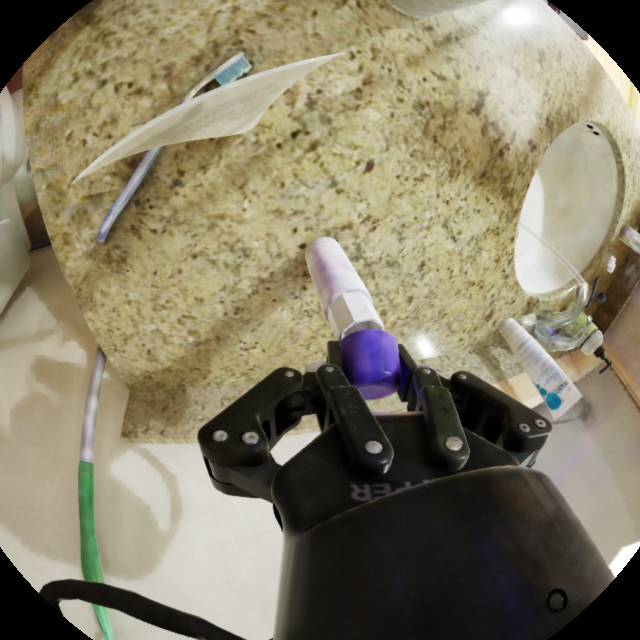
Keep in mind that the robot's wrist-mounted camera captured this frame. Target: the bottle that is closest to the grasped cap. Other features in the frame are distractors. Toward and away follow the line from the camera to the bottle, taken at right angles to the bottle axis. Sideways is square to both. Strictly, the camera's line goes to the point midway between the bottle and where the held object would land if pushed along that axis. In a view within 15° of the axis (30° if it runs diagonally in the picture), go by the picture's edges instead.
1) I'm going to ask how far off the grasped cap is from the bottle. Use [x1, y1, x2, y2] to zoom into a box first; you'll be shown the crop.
[320, 290, 440, 410]
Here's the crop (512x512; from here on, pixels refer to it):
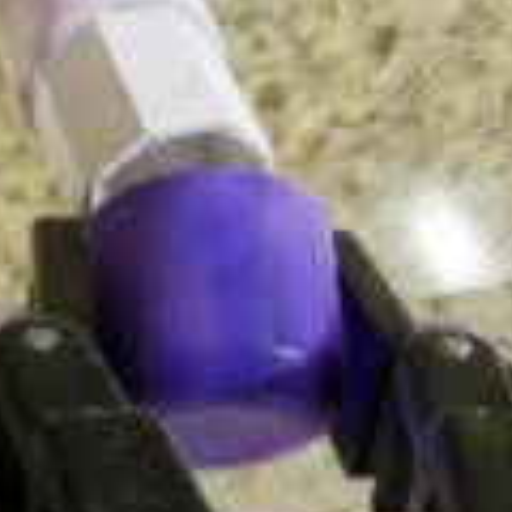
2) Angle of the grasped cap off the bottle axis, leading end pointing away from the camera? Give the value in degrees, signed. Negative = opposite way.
-6
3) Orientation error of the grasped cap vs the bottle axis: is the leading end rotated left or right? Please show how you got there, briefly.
Leading end at [202, 231]
30 mm back along its center line: [217, 428]
If it were straight, that would be at [278, 400]
The difference has a component of 68.1 px left
At about 7.76 px/mm, that's 68.1 / 7.76 = 8.8 mm
Its rear end leans asin(8.8 / 30) = 17° that way, so its leading end points right
=> Right
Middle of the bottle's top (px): [177, 201]
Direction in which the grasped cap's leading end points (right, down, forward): [0.02, -0.81, 0.58]
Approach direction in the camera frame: [-0.22, -0.66, 0.72]
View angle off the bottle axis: 51°
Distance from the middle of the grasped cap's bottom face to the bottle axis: 1.6 mm
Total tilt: 18°
